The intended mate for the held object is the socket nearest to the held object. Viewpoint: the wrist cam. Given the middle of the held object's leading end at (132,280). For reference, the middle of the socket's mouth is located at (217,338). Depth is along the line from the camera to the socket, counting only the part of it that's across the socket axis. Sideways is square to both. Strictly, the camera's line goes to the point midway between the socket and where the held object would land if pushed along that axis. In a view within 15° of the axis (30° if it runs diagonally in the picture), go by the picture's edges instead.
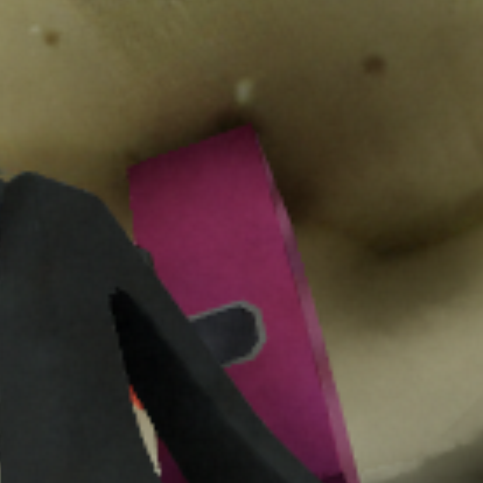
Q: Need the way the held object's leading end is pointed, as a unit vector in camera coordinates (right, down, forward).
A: [0.57, 0.26, 0.78]
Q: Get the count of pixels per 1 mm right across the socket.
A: 6.5
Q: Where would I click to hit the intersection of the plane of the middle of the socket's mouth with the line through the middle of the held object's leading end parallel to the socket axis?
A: (188,367)
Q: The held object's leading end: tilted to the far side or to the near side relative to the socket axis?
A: far side
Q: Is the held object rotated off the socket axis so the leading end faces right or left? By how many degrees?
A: 20 deg right
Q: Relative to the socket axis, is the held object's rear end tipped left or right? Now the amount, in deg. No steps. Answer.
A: 20 deg left
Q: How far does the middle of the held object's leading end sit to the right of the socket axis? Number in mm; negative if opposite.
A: -6.1
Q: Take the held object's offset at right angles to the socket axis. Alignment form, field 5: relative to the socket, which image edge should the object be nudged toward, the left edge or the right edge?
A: Right edge
